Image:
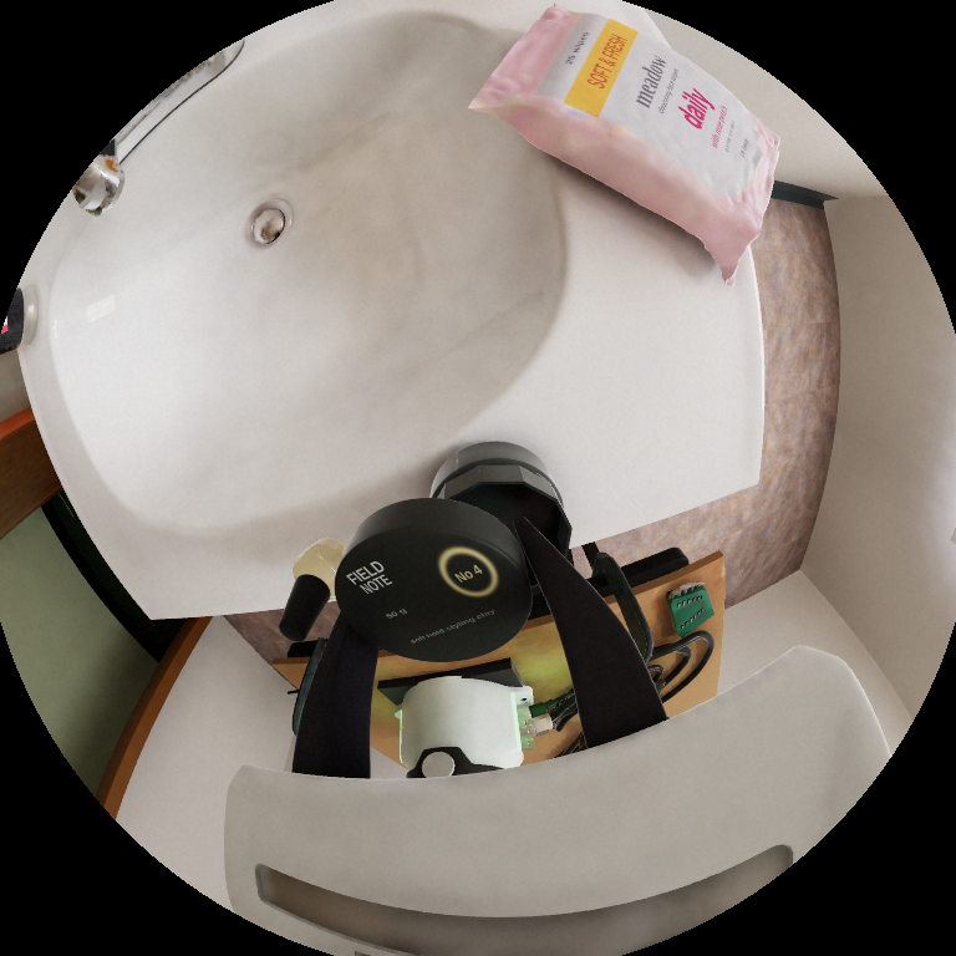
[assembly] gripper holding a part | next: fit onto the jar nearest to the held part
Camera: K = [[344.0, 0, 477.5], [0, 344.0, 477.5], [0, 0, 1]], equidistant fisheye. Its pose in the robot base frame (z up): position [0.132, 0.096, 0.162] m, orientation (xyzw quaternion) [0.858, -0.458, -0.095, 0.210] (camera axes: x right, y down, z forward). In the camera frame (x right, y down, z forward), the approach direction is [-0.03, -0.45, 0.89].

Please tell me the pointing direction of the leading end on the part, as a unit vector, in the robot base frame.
[0.00, 0.00, -1.00]
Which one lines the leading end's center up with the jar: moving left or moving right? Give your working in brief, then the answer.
Leading end at (435, 574), jar at (499, 546)
Gap along the axis ≈ 16.5 mm
Pushed straight on, it lands at (437, 549)
Its miss has a component of 61.5 px left
Scale that way ≈ 2.27 px/mm
Offset = 61.5 / 2.27 = 27.1 mm
Answer: right
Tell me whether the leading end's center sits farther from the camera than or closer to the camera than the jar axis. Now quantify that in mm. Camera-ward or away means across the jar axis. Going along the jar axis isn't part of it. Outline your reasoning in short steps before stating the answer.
Leading end at (435, 574), jar at (499, 546)
Gap along the axis ≈ 16.5 mm
Pushed straight on, it lands at (437, 549)
Its miss has a component of 2.0 px farther from the camera
Scale that way ≈ 1.77 px/mm
Offset = 2.0 / 1.77 = 1.1 mm
Answer: 1.1 mm farther
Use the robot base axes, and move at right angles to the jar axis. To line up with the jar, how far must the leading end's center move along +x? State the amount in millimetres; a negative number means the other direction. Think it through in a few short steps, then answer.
Move right ≈ 27.1 mm, along [0.55, -0.83, 0.00]
Move farther from the camera ≈ -1.1 mm, along [-0.83, -0.55, 0.00]
x: 27.1 × 0.55 + -1.1 × -0.83 = 15.8 mm
Answer: 15.8
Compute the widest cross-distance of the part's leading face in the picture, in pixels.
179
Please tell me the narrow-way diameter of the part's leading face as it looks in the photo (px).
132
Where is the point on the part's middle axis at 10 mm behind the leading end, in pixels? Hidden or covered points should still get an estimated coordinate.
(433, 591)
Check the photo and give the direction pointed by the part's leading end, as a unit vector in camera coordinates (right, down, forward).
[-0.03, -0.45, 0.89]
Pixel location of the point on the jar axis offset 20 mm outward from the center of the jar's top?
(503, 577)
